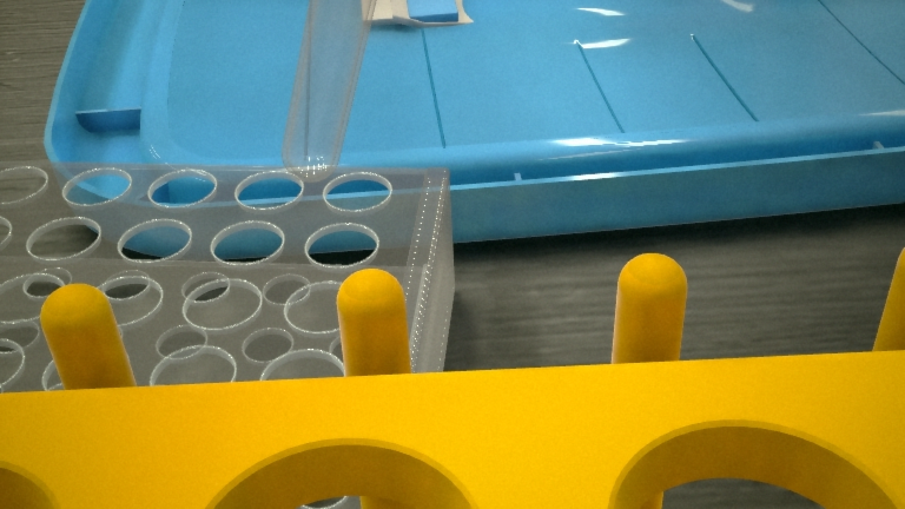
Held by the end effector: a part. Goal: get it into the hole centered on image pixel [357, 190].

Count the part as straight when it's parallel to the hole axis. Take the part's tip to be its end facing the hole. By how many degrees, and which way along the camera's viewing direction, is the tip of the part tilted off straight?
3.0° away from the camera
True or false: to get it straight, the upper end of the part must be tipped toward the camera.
False
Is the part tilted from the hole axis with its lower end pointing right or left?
Left
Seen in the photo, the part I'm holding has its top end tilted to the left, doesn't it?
No
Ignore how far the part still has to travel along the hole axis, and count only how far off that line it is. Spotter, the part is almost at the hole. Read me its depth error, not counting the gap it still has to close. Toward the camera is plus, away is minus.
+1.5 mm
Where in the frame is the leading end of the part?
[305, 176]
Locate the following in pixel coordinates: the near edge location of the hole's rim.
[360, 209]
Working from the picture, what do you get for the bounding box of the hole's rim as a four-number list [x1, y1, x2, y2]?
[324, 173, 389, 209]
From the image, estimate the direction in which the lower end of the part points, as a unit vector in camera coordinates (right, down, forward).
[-0.25, 0.77, 0.59]
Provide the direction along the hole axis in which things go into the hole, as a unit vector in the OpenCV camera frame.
[0.04, 0.79, 0.61]
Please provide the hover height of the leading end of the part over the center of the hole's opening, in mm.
5.9 mm
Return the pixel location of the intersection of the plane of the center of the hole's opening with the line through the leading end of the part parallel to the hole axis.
[309, 200]
